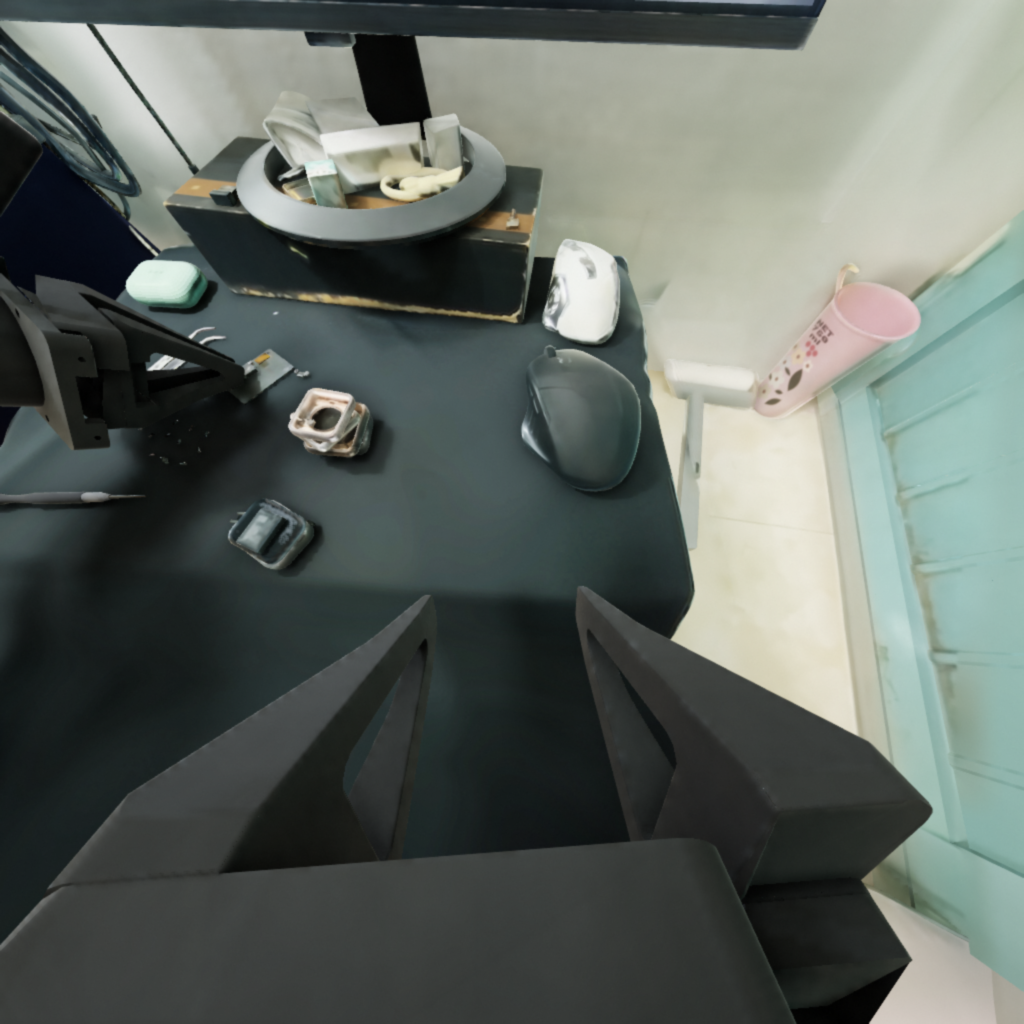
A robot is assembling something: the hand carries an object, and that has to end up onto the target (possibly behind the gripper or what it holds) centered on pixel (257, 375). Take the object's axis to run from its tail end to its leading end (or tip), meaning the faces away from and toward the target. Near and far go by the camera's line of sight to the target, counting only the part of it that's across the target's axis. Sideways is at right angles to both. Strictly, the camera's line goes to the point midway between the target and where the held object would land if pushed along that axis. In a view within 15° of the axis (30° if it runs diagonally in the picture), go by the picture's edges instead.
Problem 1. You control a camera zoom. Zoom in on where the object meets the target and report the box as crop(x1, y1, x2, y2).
crop(140, 320, 340, 520)
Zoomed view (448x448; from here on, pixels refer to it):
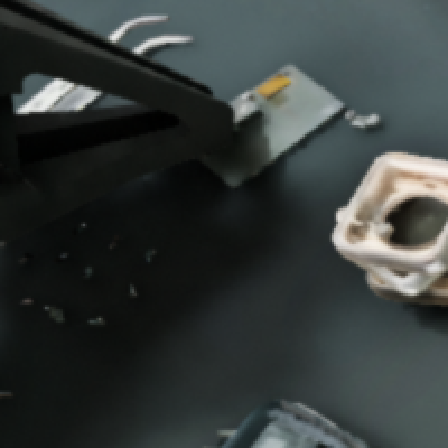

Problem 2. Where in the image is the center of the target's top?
(262, 123)

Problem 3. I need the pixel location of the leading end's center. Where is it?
(223, 129)

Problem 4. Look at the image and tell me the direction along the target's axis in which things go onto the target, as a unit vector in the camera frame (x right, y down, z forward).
[0.00, 0.35, 0.94]

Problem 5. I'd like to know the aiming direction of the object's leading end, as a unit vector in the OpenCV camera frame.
[-0.02, 0.34, 0.94]

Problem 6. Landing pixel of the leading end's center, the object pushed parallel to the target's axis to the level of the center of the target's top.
(228, 133)

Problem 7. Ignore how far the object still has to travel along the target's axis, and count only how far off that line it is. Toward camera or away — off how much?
5.3 mm away from the camera.

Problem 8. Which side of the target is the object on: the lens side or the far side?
the far side
